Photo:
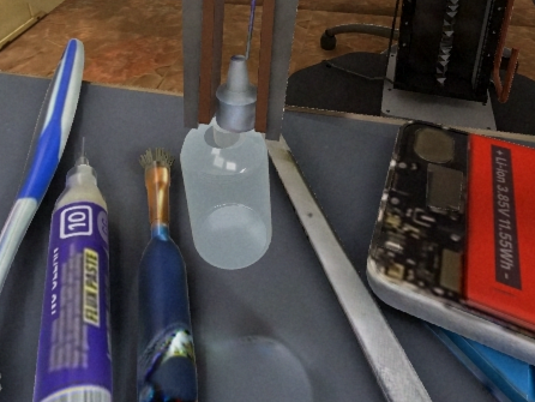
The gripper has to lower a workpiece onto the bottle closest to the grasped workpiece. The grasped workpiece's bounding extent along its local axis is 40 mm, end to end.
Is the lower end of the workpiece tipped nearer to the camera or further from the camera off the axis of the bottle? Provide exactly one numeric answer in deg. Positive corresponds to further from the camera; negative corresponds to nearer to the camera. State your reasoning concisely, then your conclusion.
If it were straight, the workpiece would be seen about 49° from end-on
It's seen about 54° from end-on
Its rear end leans 54 - 49 = 5° further from the camera, so its lower end points nearer to the camera
Final answer: -5
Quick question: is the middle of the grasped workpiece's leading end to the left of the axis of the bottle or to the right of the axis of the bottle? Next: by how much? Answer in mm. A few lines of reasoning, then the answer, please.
Lower end at [237, 118], bottle at [228, 121]
Gap along the axis ≈ 3.4 mm
Pushed straight on, it lands at [238, 127]
Its miss has a component of 9.5 px to the right
Scale that way ≈ 3.37 px/mm
Offset = 9.5 / 3.37 = 2.8 mm
Final answer: 2.8 mm right
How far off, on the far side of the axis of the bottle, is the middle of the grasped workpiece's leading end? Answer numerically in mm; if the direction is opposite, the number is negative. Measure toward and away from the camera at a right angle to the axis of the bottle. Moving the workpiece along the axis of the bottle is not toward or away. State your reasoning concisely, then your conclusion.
Lower end at [237, 118], bottle at [228, 121]
Gap along the axis ≈ 3.4 mm
Pushed straight on, it lands at [238, 127]
Its miss has a component of 7.2 px nearer to the camera
Scale that way ≈ 2.32 px/mm
Offset = 7.2 / 2.32 = 3.1 mm
Final answer: -3.1
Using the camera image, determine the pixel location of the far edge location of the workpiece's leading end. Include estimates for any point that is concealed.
[236, 105]
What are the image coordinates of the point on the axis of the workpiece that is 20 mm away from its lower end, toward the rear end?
[238, 57]
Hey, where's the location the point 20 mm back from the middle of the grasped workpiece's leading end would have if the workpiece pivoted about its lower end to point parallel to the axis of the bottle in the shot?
[233, 61]
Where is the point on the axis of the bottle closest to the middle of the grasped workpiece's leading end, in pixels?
[227, 112]
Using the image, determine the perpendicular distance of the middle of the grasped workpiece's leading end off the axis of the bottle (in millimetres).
4.2
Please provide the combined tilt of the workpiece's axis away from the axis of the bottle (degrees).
6
